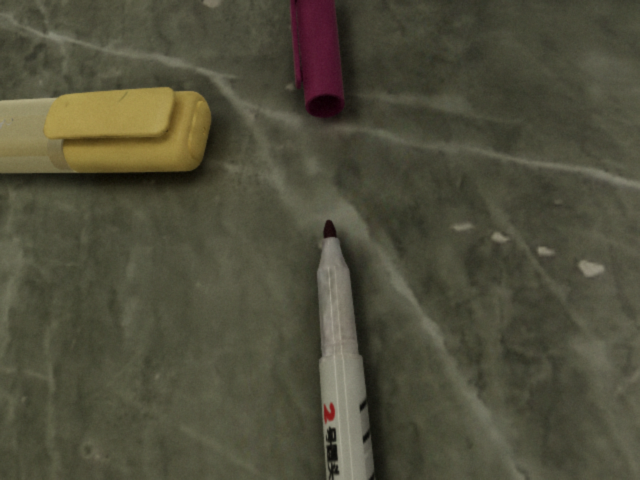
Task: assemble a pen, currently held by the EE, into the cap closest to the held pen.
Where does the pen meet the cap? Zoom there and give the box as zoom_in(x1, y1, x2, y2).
zoom_in(80, 0, 440, 360)
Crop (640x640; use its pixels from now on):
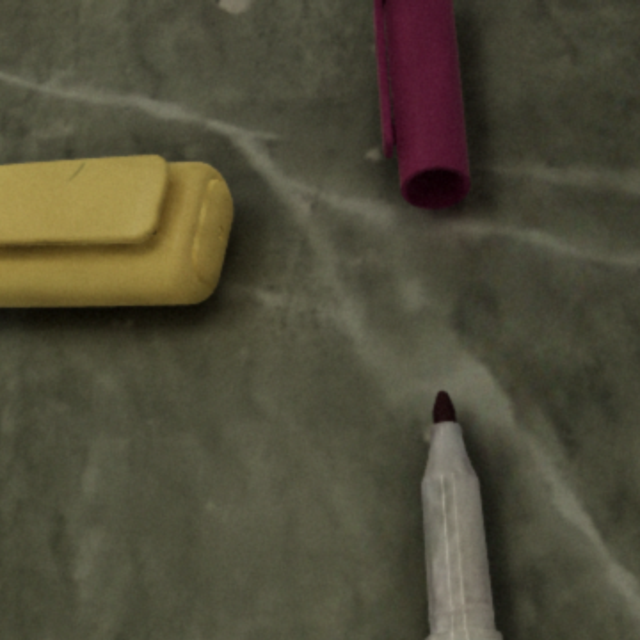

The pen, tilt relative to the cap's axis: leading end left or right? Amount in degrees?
0°

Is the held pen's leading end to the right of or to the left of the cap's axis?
left
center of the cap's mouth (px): [435, 189]
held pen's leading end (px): [442, 391]
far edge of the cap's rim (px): [437, 207]
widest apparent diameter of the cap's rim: 61 px
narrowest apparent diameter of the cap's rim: 37 px
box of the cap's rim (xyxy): [405, 169, 466, 207]
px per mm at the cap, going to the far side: 4.0
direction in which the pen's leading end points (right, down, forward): [-0.07, -0.91, 0.40]
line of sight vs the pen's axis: 65°
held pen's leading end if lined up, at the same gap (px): [454, 385]
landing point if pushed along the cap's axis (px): [424, 196]
